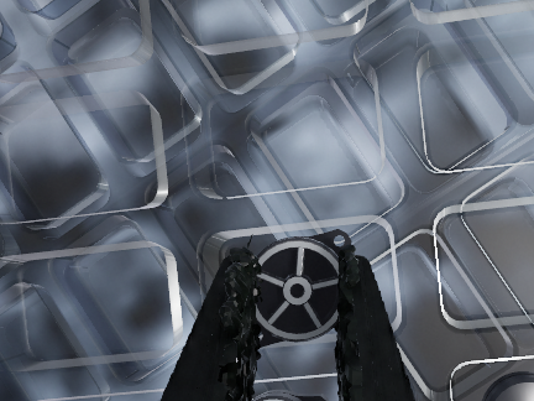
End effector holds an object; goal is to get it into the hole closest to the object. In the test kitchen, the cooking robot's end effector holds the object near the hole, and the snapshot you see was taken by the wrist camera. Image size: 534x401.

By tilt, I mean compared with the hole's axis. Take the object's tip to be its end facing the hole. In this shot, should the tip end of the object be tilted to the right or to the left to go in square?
It should be tilted to the right.

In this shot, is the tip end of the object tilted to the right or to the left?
It's tilted to the left.

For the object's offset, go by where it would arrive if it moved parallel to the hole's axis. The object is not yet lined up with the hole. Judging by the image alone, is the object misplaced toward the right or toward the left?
Toward the right
